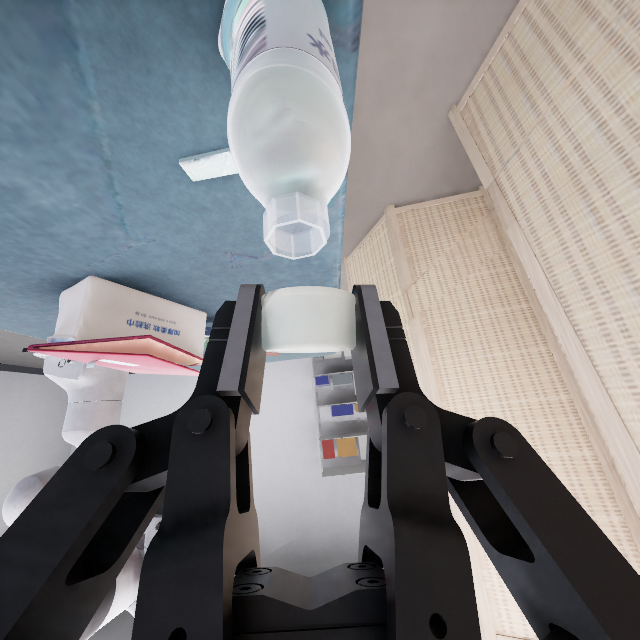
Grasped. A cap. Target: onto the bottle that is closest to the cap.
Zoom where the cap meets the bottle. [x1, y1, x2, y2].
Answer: [130, 150, 380, 400]
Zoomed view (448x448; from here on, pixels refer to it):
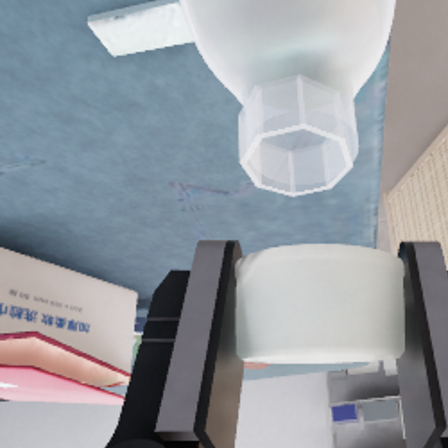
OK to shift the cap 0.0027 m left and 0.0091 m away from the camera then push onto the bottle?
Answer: Not yet. Tilt the cap's back end 4.3 degrees right and 9.4 degrees toward the camera, pivoting on its leading end. Then make that move, and slide it straight on.
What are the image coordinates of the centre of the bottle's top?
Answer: (298, 164)
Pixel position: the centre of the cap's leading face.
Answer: (320, 269)
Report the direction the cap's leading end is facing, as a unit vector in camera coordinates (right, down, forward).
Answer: [-0.02, -0.98, 0.18]
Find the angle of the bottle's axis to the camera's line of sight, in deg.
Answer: 52.9
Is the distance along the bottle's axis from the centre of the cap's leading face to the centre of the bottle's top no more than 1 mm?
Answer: no
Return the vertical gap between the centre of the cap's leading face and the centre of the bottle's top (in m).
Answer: 0.0312
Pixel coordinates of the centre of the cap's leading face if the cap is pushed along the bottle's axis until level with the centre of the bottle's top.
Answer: (307, 136)
